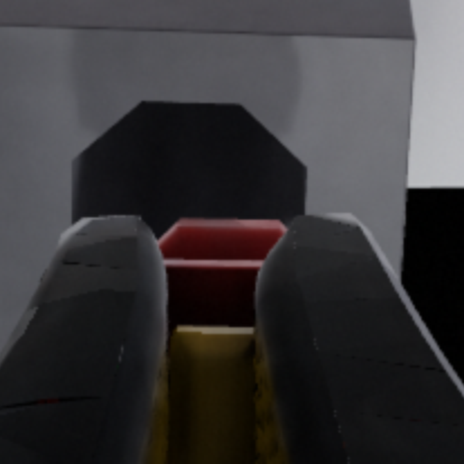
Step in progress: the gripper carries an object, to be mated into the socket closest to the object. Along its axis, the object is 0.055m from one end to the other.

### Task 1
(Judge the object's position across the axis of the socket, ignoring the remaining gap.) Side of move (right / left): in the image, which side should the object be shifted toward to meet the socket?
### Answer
Left

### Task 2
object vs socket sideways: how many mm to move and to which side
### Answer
4.0 mm, left

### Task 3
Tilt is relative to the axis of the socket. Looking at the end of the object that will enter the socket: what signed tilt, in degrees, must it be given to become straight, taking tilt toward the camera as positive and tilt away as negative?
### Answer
28°

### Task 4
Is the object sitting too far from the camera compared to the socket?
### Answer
No
